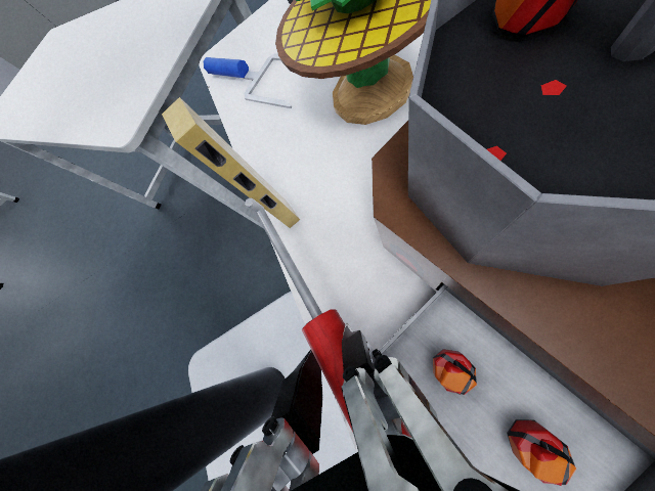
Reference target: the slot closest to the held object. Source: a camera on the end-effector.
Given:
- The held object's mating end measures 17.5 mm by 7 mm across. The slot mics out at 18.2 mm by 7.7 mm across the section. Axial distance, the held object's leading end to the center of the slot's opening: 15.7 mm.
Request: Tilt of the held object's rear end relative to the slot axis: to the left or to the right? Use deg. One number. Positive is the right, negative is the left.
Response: -3

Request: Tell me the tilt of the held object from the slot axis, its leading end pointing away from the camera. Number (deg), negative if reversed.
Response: -4

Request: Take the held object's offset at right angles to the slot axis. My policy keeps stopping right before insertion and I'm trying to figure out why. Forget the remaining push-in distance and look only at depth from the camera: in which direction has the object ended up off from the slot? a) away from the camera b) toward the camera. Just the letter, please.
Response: a
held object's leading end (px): (253, 203)
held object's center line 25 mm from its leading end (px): (266, 226)
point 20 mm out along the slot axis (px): (255, 198)
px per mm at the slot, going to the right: 1.3
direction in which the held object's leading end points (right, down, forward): [-0.51, -0.77, 0.39]
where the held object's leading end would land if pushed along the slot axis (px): (246, 191)
